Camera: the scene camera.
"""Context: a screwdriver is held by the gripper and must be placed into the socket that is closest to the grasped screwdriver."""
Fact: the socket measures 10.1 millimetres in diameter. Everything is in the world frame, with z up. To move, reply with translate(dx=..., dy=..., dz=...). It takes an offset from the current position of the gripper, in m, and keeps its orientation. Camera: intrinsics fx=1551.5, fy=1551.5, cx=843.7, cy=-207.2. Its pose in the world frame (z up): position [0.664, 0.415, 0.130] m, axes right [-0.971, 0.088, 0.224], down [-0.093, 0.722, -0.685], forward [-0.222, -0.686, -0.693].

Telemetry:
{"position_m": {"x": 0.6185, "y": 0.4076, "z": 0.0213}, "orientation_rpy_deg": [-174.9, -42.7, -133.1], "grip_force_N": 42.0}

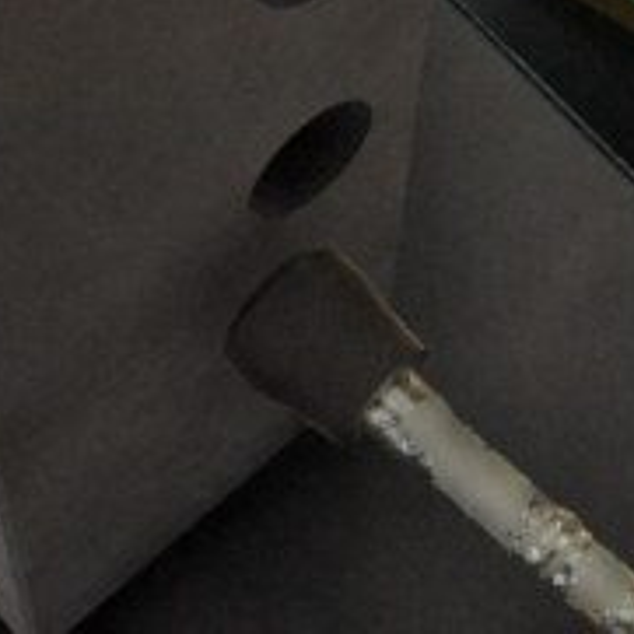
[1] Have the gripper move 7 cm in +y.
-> translate(dx=0.0000, dy=0.0700, dz=0.0000)
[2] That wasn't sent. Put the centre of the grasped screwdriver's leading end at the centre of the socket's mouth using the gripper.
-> translate(dx=-0.0014, dy=-0.0082, dz=0.0031)
